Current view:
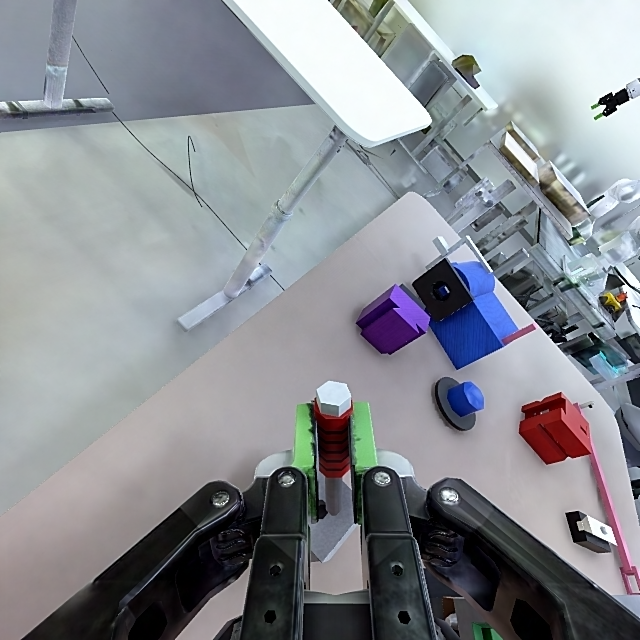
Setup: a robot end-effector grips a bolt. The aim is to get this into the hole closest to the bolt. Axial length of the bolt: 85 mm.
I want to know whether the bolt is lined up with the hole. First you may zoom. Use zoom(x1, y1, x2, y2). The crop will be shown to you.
zoom(280, 450, 380, 550)
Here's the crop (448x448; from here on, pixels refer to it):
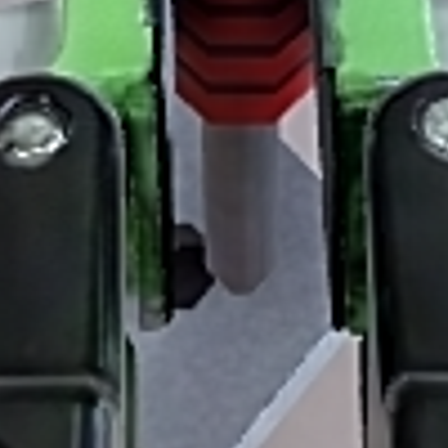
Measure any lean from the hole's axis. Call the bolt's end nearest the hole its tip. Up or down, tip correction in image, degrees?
Up 23.9°
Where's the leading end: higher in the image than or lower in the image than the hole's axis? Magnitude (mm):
Lower, 2 mm
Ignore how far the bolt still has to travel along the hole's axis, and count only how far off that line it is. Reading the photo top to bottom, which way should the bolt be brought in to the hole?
Toward the top
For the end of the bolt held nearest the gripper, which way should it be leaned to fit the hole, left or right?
left
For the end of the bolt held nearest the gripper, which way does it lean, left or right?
right
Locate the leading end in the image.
(240, 275)
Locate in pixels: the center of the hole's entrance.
(175, 265)
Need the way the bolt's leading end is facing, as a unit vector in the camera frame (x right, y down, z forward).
[0.02, 0.82, 0.57]
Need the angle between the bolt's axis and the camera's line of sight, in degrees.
28.1 degrees
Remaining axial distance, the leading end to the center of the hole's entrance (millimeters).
Unclear from nearly end-on: roughly 3 to 26 mm. A side view would help.
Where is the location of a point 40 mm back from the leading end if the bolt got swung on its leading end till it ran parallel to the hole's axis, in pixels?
(212, 240)
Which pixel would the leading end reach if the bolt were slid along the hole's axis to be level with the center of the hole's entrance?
(245, 280)
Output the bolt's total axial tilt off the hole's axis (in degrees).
24.3 degrees
